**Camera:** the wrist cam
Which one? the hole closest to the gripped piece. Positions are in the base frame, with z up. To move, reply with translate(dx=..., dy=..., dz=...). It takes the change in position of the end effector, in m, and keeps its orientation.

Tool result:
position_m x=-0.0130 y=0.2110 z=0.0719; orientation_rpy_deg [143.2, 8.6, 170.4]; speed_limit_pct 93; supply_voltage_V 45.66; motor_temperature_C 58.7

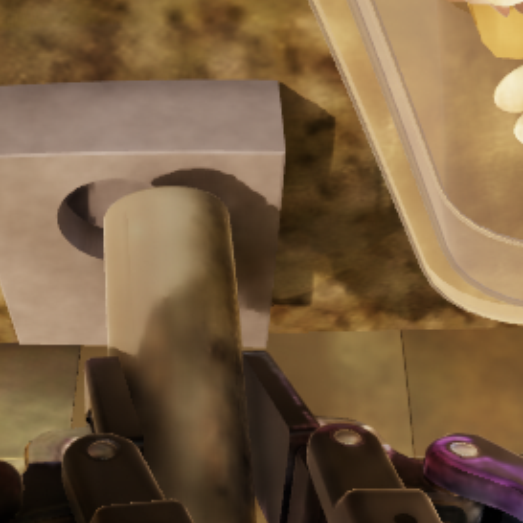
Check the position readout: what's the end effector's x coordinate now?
-0.0130 m
